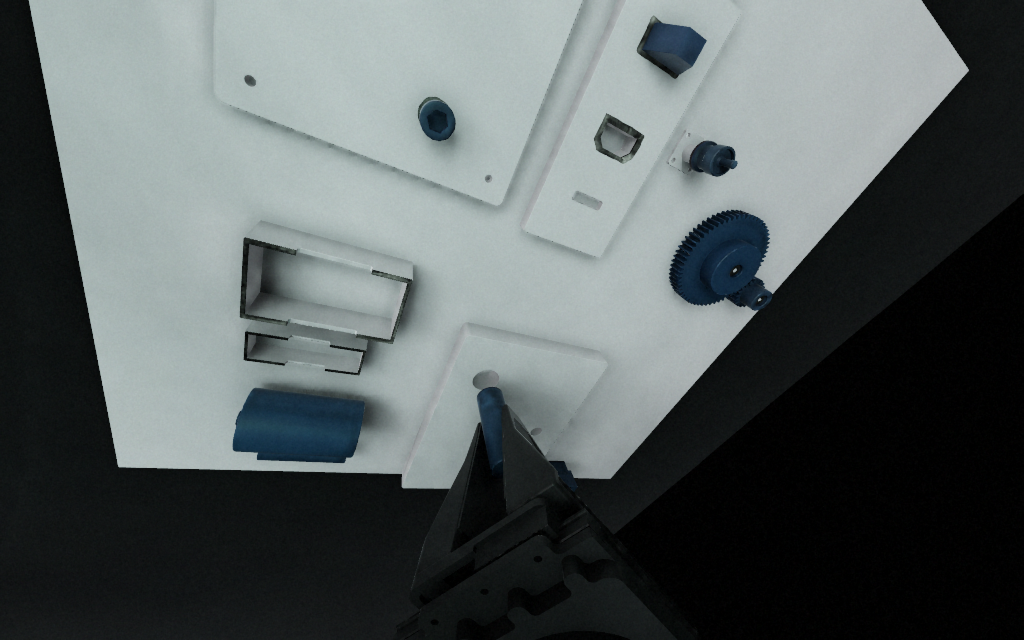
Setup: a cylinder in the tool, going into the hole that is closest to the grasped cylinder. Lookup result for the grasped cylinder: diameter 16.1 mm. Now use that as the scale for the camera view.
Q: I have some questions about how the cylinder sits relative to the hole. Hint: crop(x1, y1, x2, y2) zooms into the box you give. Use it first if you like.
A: crop(440, 350, 570, 480)
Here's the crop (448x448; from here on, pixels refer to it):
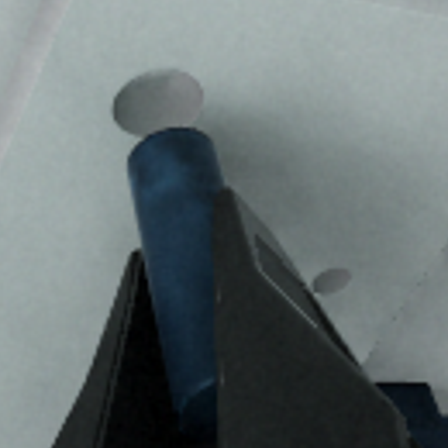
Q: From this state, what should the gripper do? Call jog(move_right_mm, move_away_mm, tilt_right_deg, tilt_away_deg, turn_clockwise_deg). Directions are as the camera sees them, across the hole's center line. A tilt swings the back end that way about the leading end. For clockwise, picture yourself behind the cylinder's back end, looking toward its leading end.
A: jog(0.1, 1.6, 0, 2, 0)
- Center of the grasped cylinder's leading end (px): [171, 159]
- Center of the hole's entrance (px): [158, 104]
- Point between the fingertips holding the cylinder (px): [206, 241]
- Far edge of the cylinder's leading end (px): [179, 190]
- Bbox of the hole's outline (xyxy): [112, 70, 203, 137]
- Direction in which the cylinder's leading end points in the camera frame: [-0.23, -0.53, 0.82]
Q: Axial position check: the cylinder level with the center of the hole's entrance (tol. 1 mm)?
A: No
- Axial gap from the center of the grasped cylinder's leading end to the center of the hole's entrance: 15.1 mm
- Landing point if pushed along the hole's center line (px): [156, 99]
